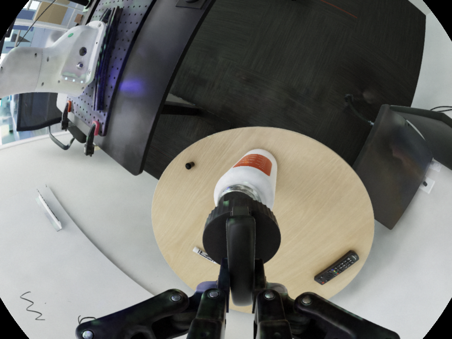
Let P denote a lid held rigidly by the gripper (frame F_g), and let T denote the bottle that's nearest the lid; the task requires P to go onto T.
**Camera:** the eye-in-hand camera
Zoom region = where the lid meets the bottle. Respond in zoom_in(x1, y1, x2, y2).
zoom_in(130, 130, 320, 320)
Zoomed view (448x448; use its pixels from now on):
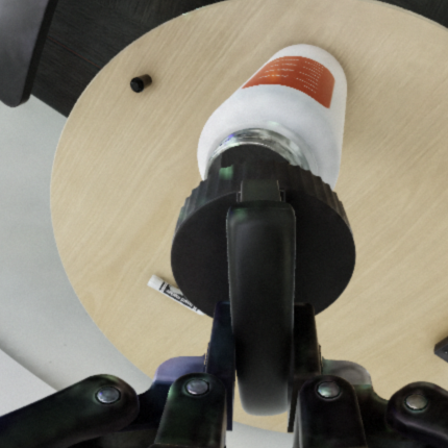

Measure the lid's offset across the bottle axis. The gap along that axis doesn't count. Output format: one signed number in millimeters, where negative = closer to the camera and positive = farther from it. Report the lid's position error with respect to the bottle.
-18

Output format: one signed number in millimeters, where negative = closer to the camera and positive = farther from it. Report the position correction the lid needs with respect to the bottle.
18

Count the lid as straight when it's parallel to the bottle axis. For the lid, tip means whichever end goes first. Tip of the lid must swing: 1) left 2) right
2

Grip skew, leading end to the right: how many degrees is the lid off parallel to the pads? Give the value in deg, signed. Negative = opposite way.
-1.5

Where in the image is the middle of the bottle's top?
(252, 189)

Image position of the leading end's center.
(262, 235)

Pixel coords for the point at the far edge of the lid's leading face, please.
(233, 293)

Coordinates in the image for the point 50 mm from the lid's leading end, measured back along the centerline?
(263, 325)

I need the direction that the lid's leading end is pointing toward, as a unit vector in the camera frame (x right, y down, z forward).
[0.07, -0.27, 0.96]

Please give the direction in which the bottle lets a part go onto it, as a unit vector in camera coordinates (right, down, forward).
[0.29, -0.26, 0.92]

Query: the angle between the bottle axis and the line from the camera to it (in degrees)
31.4 degrees

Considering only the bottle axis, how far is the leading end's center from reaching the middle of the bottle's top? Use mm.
60 mm

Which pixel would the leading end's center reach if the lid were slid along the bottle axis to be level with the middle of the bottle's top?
(287, 172)

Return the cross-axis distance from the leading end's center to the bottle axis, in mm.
23 mm
